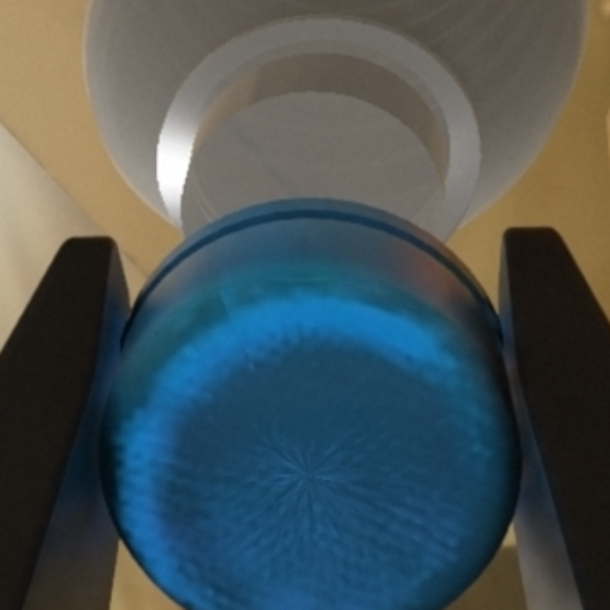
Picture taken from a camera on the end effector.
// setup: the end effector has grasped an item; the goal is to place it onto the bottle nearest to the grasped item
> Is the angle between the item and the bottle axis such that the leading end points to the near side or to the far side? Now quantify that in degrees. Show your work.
If it were straight, the item would be seen about 34° from end-on
It's seen about 24° from end-on
Its back end leans 34 - 24 = 10° to the near side, so its leading end points to the far side
So: 10 degrees to the far side
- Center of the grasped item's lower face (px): (311, 383)
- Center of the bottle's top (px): (310, 211)
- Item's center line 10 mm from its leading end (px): (310, 437)
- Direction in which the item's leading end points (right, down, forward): [0.12, -0.33, 0.94]
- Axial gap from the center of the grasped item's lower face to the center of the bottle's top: 33.8 mm
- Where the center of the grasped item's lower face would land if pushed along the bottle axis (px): (313, 194)
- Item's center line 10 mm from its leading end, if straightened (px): (311, 455)
